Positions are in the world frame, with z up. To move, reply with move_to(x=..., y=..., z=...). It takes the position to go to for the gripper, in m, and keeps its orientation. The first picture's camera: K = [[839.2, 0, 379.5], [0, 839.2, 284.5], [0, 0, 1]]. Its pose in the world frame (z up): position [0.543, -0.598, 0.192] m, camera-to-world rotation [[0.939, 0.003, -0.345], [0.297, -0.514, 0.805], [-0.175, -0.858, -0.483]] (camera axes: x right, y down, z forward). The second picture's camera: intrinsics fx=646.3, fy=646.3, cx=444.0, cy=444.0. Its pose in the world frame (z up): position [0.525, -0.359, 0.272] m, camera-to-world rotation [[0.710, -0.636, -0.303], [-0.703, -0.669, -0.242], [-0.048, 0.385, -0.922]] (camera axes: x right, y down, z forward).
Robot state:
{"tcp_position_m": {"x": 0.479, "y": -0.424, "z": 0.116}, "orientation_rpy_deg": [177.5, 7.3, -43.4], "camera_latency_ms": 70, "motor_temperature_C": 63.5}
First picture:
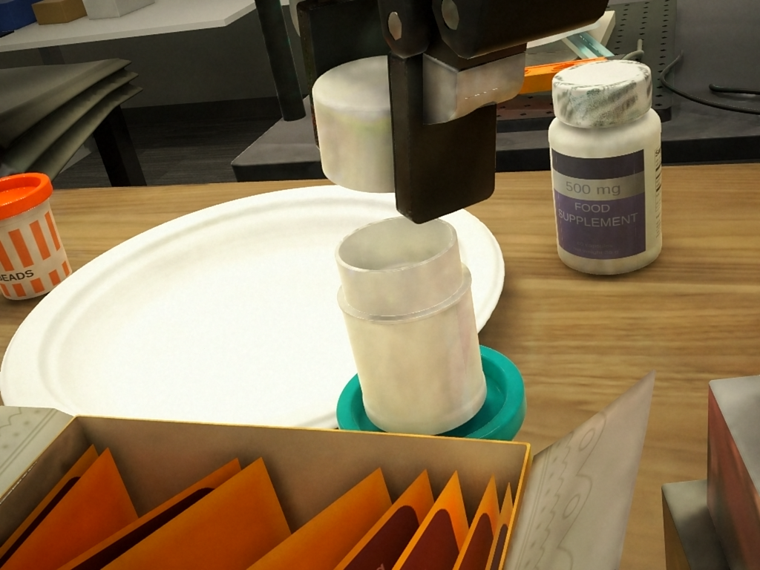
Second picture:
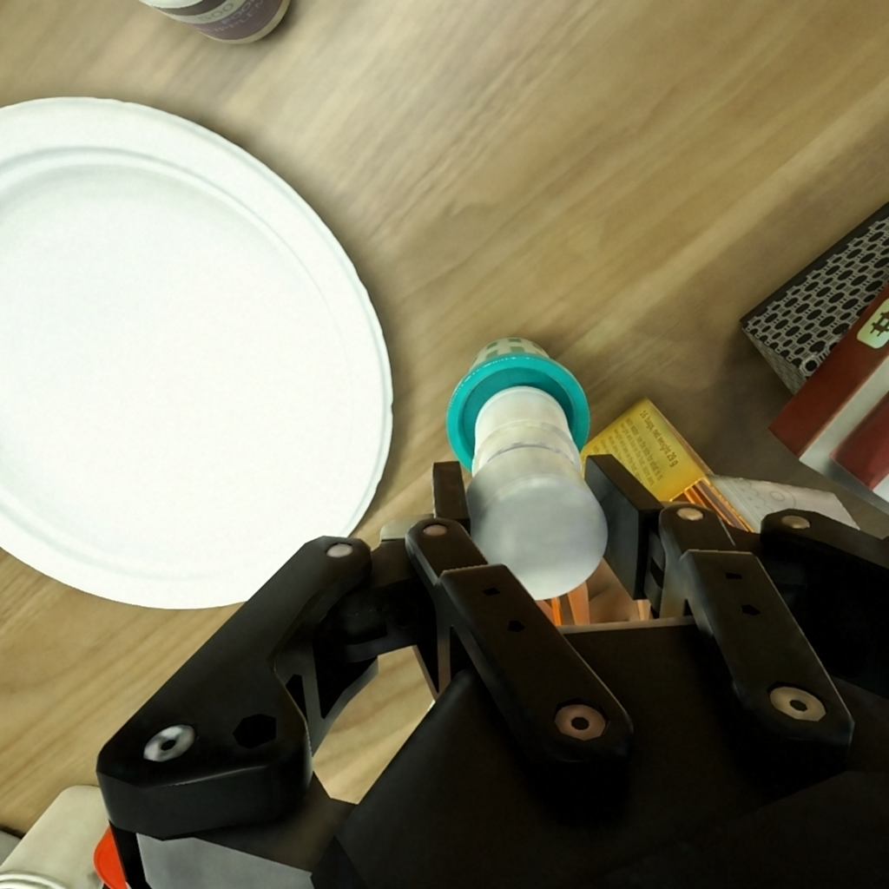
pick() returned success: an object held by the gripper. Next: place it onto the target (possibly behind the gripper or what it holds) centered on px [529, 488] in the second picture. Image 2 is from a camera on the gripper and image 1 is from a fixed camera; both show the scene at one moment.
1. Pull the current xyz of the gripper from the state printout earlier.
{"x": 0.479, "y": -0.424, "z": 0.116}
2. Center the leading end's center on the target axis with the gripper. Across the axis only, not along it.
move_to(x=0.478, y=-0.429, z=0.116)
